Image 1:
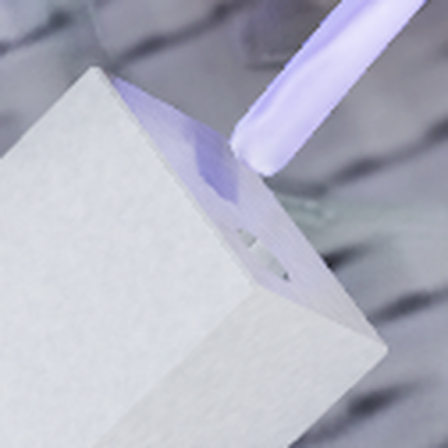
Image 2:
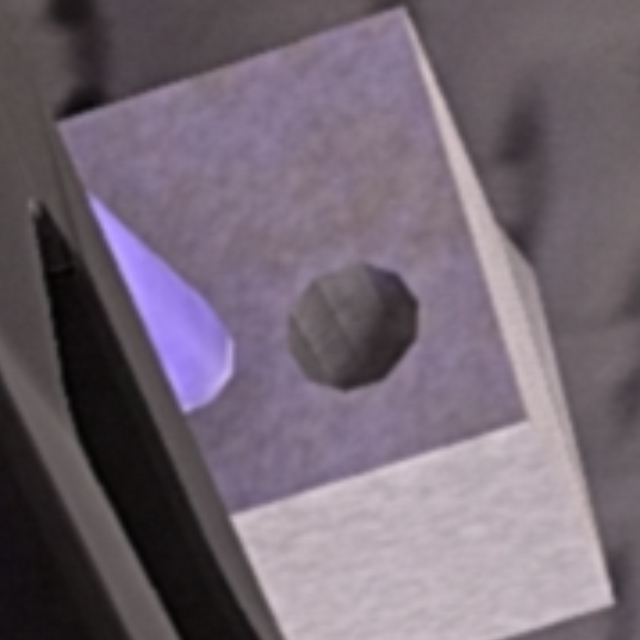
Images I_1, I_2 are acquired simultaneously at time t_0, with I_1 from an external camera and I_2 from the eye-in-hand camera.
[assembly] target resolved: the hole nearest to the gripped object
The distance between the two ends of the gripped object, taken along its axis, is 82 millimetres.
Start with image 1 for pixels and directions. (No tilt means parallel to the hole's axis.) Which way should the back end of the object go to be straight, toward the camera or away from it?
Toward the camera, by 4.8°.
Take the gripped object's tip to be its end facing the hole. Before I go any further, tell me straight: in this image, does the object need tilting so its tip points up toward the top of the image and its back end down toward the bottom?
Yes
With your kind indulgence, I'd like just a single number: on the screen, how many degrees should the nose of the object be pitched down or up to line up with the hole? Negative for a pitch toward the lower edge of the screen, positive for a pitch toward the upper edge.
+3.7°
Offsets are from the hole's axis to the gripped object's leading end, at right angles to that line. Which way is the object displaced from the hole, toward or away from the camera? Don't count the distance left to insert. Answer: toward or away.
away
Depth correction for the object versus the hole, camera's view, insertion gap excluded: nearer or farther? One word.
nearer
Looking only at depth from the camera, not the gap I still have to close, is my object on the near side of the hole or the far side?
It's on the far side.
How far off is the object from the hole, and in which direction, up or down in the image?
8.5 mm up
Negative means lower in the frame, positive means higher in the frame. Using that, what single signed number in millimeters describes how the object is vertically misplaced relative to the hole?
+8.5 mm
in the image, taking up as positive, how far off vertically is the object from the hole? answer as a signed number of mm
+8.5 mm
